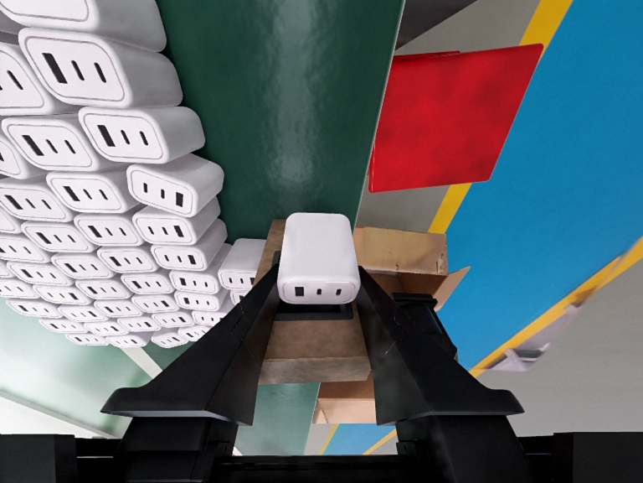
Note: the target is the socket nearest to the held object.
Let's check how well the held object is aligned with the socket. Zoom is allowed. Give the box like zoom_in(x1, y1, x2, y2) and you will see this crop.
zoom_in(210, 160, 400, 350)
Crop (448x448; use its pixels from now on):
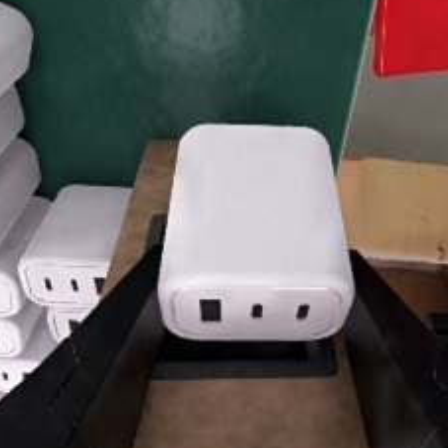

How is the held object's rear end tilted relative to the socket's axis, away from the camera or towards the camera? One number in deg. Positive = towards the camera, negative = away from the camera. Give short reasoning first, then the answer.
If it were straight, the held object would be seen about 46° from end-on
It's seen about 35° from end-on
Its rear end leans 46 - 35 = 11° towards the camera, so its leading end points away from the camera
Answer: 11

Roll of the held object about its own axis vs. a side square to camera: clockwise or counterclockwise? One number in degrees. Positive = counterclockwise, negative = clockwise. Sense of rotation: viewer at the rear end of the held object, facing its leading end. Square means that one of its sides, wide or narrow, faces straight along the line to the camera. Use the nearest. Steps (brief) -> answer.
Across its leading end, its midline runs from (190, 257) to (313, 259)
Square to the camera, that would run from (191, 253) to (313, 262)
So it's rolled about 4° counterclockwise
Answer: 4

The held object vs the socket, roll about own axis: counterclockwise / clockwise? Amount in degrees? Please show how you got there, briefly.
Across its leading end, its midline runs from (190, 257) to (313, 259)
Matched to the socket, that would run from (190, 258) to (312, 258)
So it's rolled about 1° clockwise
Answer: clockwise, 1°

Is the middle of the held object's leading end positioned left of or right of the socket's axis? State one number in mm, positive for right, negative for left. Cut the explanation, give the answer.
6.5
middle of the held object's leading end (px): (252, 258)
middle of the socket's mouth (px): (230, 281)
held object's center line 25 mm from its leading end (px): (256, 201)
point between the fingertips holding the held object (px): (259, 254)
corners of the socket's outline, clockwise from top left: (162, 222), (297, 223), (320, 359), (135, 362)
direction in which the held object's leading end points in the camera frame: [-0.06, 0.68, 0.73]
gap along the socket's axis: 10.4 mm
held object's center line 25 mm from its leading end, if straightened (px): (255, 188)
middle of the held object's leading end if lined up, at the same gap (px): (230, 256)
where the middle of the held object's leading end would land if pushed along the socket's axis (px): (251, 282)
